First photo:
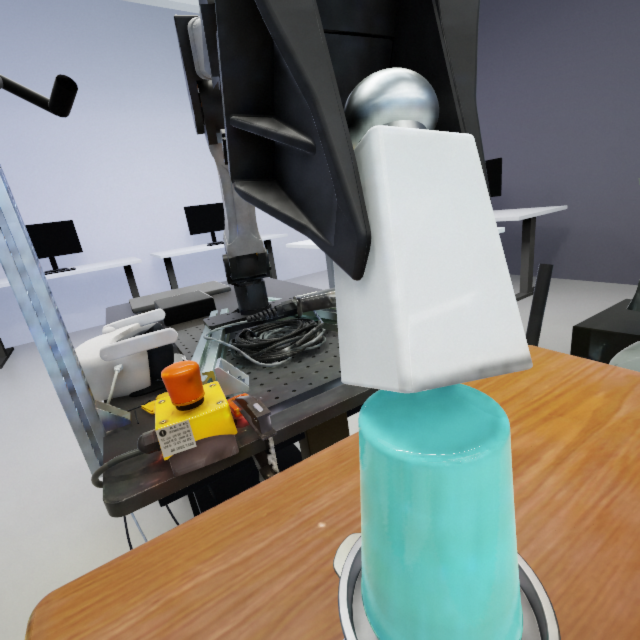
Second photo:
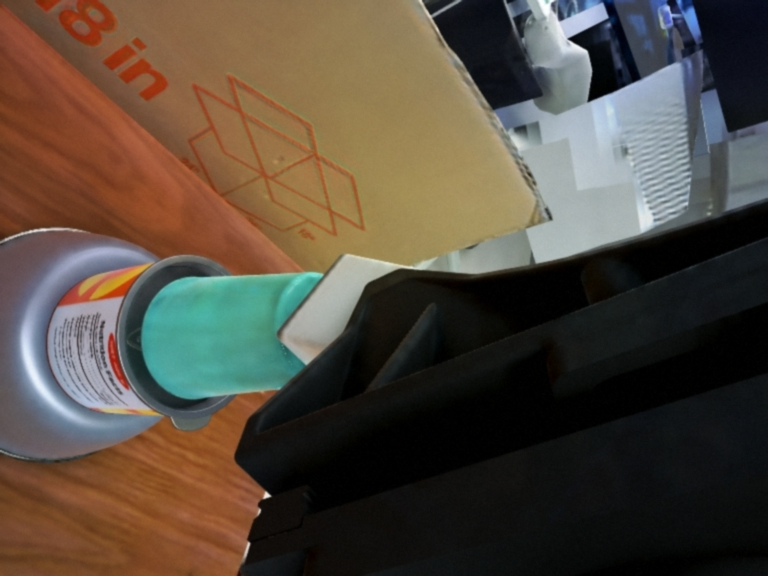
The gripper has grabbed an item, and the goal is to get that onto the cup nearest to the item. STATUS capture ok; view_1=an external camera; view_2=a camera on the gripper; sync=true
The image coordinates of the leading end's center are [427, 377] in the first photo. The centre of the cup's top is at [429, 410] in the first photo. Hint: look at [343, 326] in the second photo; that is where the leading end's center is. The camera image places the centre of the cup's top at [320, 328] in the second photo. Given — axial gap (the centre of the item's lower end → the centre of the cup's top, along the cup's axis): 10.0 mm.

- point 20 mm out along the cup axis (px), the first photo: [426, 341]
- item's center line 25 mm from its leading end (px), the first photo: [413, 282]
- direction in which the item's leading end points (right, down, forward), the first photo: [0.13, 0.99, -0.07]
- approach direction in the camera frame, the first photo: [0.13, 0.94, 0.30]
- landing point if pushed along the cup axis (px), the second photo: [320, 328]
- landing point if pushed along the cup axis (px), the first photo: [428, 410]
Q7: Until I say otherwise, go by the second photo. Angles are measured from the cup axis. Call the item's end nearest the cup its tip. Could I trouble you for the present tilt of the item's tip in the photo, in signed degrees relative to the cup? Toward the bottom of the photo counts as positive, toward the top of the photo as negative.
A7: -9.9°
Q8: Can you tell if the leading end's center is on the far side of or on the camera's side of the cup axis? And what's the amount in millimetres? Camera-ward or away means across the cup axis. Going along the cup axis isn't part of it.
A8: 0.0 mm
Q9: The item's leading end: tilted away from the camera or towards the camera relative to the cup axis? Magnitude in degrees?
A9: 19.2° away
